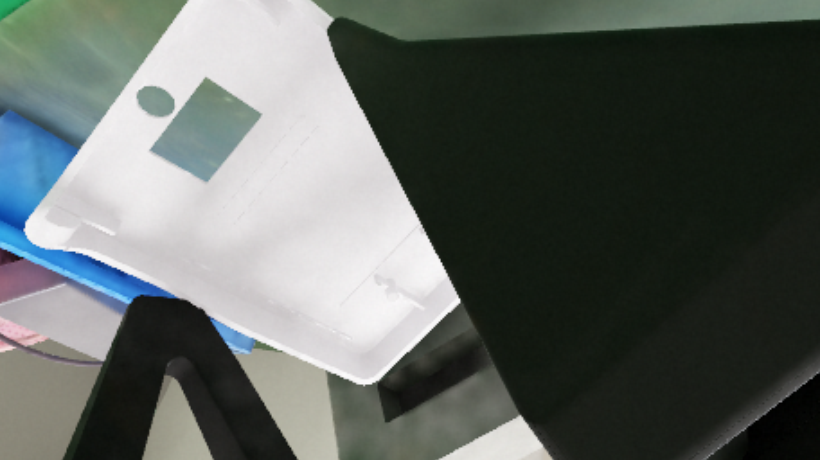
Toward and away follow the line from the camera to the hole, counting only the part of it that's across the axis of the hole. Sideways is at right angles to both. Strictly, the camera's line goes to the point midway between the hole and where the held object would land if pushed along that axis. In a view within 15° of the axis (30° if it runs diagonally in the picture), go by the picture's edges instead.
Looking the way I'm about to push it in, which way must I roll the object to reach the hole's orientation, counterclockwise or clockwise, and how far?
Clockwise, 5°.

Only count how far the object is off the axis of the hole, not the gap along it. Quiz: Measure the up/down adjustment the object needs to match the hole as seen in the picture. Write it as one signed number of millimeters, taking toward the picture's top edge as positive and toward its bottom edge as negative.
-4.1 mm

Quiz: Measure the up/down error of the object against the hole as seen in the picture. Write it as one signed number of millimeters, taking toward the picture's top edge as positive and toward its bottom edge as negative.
+4.1 mm

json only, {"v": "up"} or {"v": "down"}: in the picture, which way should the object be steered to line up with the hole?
{"v": "down"}

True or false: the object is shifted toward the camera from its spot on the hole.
False

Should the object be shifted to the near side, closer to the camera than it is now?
Yes

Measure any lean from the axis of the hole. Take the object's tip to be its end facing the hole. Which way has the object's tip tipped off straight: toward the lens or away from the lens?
Toward the lens, by 14°.

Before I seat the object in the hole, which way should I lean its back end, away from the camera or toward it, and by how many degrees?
Toward the camera, by 14 degrees.

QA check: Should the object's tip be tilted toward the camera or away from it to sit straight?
The tip should be tilted 14° away from the camera.
